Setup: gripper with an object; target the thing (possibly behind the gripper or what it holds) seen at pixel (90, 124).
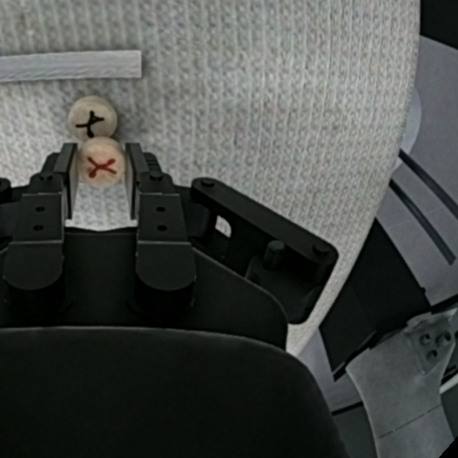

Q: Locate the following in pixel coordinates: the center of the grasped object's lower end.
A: (101, 157)
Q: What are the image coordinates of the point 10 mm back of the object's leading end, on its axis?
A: (101, 166)
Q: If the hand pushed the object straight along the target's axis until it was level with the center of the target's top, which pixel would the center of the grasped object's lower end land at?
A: (102, 152)
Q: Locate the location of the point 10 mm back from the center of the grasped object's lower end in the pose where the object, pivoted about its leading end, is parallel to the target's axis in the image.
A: (99, 167)
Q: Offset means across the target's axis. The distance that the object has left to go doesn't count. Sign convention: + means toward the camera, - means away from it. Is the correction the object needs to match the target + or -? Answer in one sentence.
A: The correction is +.
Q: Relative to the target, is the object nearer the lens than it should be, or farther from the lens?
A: Farther
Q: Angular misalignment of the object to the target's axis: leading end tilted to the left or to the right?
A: left
